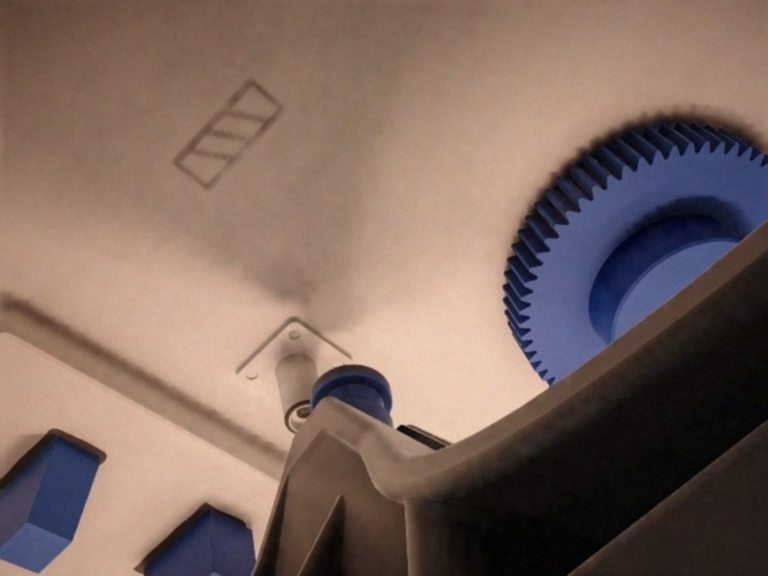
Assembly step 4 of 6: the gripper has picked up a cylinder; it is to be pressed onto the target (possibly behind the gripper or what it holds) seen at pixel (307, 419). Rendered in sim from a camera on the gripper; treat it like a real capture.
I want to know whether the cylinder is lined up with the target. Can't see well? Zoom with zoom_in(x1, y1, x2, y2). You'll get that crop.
zoom_in(210, 280, 430, 500)
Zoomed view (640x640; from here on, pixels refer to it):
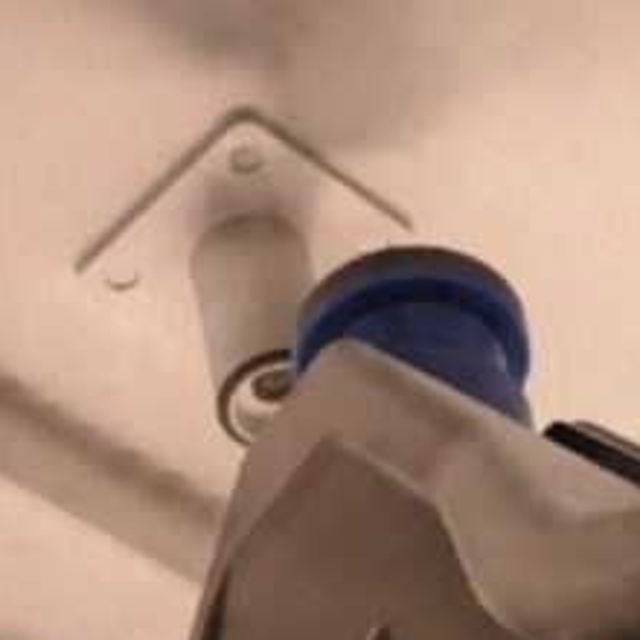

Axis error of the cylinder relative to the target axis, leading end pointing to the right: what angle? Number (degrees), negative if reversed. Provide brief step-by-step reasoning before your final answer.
Leading end at (409, 334)
10 mm back along its center line: (421, 443)
If it were straight, that would be at (442, 441)
The difference has a component of 20.9 px to the left
At about 17.1 px/mm, that's 20.9 / 17.1 = 1.2 mm
Its tail end leans asin(1.2 / 10) = 7° that way, so its leading end points to the right
Answer: +7

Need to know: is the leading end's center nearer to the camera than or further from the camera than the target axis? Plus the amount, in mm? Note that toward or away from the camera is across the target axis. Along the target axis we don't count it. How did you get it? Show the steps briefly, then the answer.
Leading end at (409, 334), target at (283, 405)
Gap along the axis ≈ 2.8 mm
Pushed straight on, it lands at (400, 306)
Its miss has a component of 63.4 px nearer to the camera
Scale that way ≈ 11.94 px/mm
Offset = 63.4 / 11.94 = 5.3 mm
Answer: Nearer, 5.3 mm

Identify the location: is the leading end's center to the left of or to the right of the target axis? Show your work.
Leading end at (409, 334), target at (283, 405)
Gap along the axis ≈ 2.8 mm
Pushed straight on, it lands at (400, 306)
Its miss has a component of 139.2 px to the right
Scale that way ≈ 15.81 px/mm
Offset = 139.2 / 15.81 = 8.8 mm
Answer: Right
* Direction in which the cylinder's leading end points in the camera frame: [-0.11, -0.53, 0.84]
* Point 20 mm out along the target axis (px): (336, 635)
